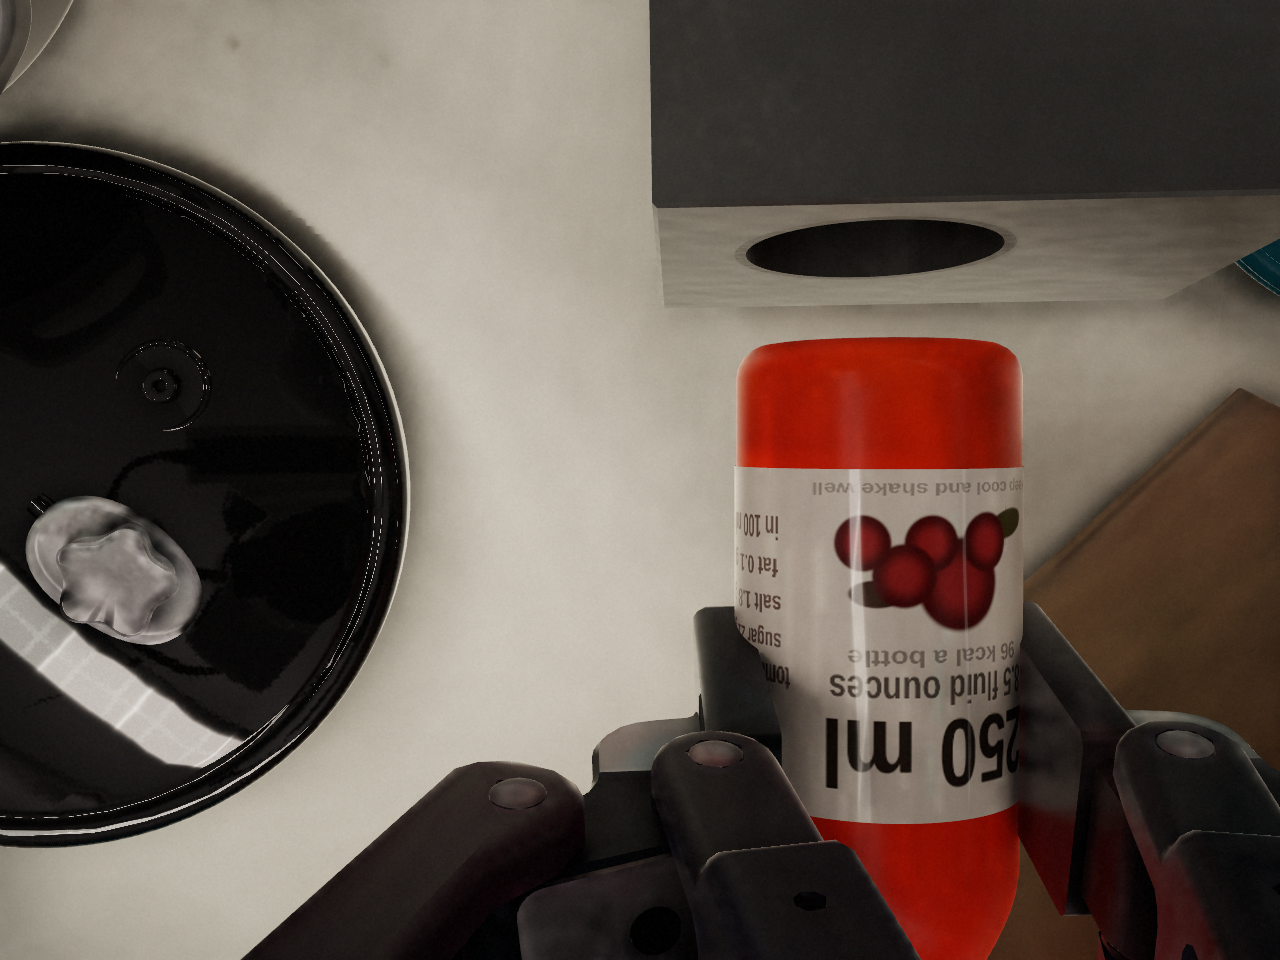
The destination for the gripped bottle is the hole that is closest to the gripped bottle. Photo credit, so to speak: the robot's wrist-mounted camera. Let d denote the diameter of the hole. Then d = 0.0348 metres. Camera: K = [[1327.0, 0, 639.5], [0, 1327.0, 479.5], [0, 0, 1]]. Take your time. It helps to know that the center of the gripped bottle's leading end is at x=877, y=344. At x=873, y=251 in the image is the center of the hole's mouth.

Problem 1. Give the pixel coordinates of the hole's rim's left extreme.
x=746, y=257
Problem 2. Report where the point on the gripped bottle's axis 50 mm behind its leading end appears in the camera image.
x=875, y=758
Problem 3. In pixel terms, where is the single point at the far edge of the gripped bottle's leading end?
x=877, y=353
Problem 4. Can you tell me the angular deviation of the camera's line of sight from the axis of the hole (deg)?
77 deg
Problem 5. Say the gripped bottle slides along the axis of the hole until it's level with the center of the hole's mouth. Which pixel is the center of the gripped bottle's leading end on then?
x=874, y=210
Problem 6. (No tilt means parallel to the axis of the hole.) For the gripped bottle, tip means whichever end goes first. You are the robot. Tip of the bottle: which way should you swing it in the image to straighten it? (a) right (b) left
b
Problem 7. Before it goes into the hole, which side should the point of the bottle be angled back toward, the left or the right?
It should be angled back toward the left.
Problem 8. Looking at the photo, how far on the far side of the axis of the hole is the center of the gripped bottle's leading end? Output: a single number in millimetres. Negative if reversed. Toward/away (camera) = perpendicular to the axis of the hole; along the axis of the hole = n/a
-22
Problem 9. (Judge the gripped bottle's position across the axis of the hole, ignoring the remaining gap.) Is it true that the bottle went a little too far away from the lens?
No
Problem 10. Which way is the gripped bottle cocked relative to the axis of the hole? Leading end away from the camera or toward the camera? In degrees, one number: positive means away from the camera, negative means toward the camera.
-5
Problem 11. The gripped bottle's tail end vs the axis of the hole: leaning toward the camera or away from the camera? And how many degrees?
away, 5 deg
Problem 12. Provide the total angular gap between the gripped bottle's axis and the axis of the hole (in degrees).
5 deg
